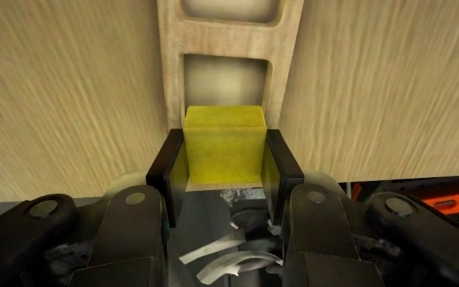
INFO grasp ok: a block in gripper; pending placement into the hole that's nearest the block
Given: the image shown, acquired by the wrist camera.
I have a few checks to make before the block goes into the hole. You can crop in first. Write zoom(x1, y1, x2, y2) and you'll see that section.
zoom(110, 0, 320, 210)
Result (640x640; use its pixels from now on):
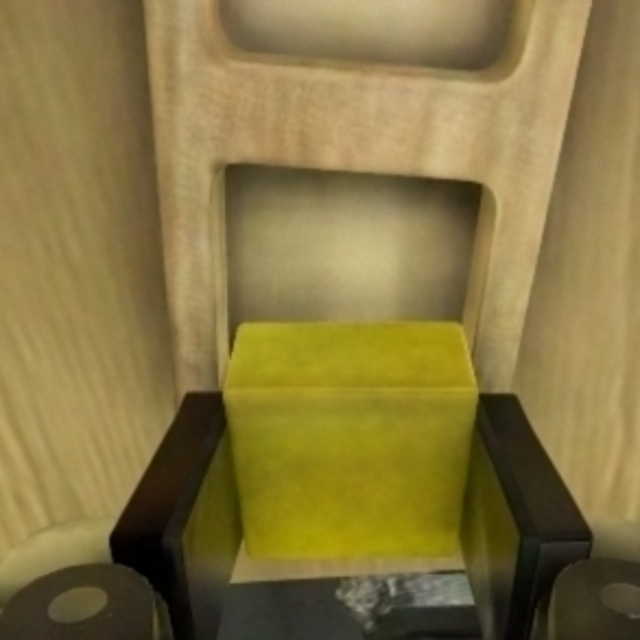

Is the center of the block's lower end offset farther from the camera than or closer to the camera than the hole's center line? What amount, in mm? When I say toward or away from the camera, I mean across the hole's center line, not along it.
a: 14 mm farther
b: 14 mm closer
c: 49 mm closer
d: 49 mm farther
a

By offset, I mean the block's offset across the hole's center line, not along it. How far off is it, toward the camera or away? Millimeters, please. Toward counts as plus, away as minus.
-14 mm

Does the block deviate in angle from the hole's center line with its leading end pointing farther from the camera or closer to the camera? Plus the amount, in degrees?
closer, 6°

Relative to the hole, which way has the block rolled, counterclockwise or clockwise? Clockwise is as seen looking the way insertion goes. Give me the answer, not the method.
counterclockwise

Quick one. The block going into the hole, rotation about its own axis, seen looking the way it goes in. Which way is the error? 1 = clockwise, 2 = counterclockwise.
2

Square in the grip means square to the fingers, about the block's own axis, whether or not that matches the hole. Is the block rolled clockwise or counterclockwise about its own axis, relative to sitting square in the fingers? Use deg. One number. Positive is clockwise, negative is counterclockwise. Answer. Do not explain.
-1
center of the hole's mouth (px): (349, 306)
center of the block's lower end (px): (350, 407)
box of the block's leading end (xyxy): [237, 318, 462, 482]
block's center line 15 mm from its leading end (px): (351, 473)
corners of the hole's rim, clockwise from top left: (209, 158), (505, 183), (460, 423), (218, 408)
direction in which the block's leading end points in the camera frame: [-0.02, -0.63, 0.78]
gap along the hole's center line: 6 mm
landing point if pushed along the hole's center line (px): (350, 387)
